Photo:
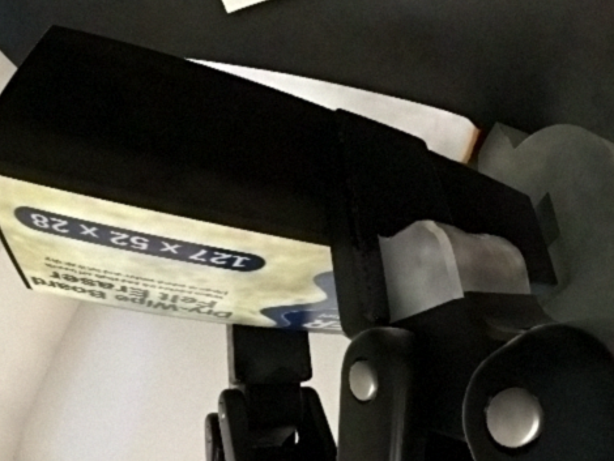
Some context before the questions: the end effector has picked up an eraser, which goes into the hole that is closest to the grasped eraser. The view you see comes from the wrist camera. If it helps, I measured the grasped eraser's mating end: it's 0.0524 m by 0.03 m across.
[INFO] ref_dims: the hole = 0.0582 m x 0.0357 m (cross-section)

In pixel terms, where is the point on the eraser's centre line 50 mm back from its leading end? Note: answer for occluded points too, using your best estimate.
[355, 248]

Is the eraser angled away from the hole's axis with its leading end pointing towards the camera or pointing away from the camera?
Away

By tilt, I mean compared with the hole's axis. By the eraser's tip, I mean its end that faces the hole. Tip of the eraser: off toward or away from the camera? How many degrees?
Away, 27°

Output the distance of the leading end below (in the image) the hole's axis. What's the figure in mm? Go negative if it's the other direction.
-0.6

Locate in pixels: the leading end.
[480, 273]

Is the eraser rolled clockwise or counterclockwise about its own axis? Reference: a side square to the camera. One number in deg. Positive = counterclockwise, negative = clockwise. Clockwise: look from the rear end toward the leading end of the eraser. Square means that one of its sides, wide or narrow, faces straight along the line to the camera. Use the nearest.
32

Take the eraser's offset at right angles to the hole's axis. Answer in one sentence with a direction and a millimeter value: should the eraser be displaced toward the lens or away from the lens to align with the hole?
It should be displaced 2.7 mm away from the lens.

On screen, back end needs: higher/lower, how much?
Higher, 2°

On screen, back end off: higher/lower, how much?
Lower, 2°

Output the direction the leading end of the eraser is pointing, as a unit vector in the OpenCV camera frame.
[0.85, 0.20, 0.49]

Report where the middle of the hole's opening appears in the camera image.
[511, 282]

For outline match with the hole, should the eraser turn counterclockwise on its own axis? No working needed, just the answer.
Yes

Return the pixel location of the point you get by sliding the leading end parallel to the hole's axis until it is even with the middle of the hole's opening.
[515, 282]
